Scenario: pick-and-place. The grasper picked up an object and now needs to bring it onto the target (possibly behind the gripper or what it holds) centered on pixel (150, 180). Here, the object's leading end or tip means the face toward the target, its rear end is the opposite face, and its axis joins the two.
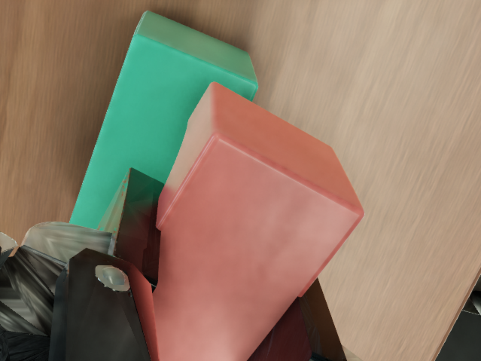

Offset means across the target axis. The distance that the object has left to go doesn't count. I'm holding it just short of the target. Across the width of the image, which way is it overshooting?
To the right.
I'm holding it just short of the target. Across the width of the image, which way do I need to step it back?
To the left.
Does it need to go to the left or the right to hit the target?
left
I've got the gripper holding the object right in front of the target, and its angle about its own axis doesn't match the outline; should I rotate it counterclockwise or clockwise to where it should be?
Rotate it 8° counterclockwise.
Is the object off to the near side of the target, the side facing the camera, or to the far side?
far
